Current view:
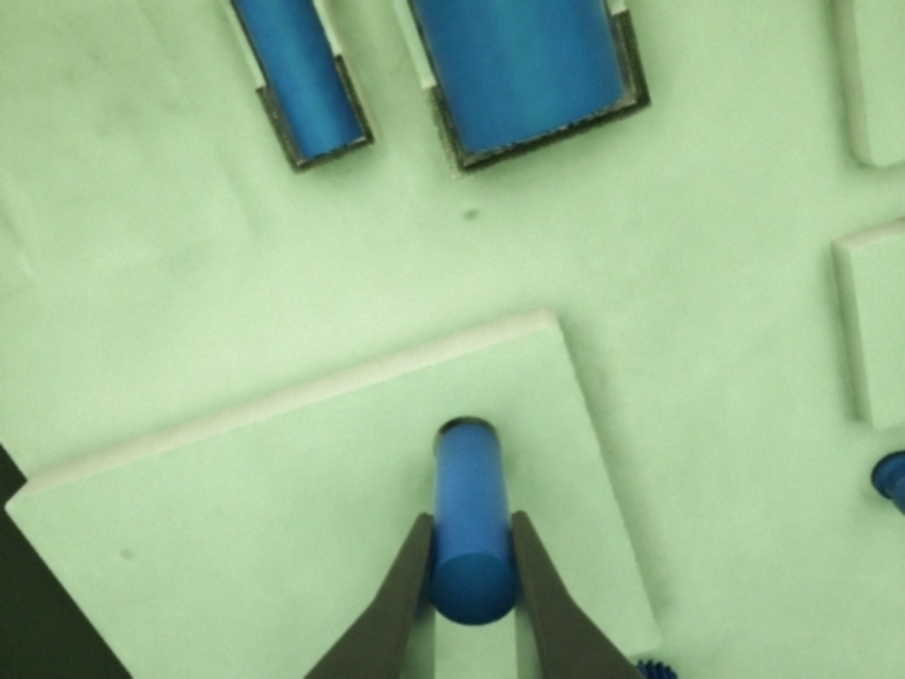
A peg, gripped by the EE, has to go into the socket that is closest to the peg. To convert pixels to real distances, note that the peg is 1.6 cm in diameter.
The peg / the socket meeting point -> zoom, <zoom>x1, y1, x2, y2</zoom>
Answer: <zoom>330, 310, 670, 650</zoom>
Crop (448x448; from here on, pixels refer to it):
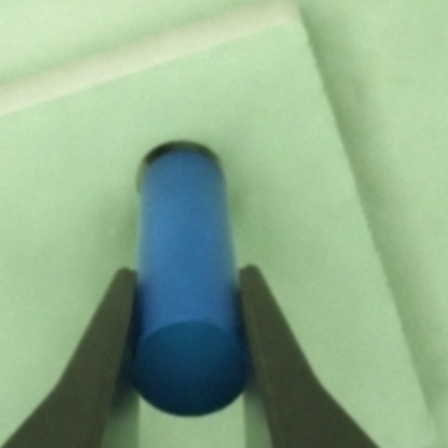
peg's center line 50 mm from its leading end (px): (190, 369)
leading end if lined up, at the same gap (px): (181, 186)
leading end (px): (183, 187)
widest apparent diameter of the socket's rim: 90 px
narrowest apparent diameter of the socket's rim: 77 px

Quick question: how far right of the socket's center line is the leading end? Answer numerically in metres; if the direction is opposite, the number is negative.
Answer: 0.000
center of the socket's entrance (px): (181, 180)
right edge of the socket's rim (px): (226, 180)
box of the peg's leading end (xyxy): [140, 148, 226, 226]
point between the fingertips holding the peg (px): (194, 303)

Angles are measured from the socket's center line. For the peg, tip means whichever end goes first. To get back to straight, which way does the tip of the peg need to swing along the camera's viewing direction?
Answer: Toward the camera
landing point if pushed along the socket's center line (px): (183, 182)
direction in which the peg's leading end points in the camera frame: [0.01, -0.31, 0.95]
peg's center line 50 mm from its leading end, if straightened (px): (186, 397)
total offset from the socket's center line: 0.000 m
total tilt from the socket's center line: 5 deg
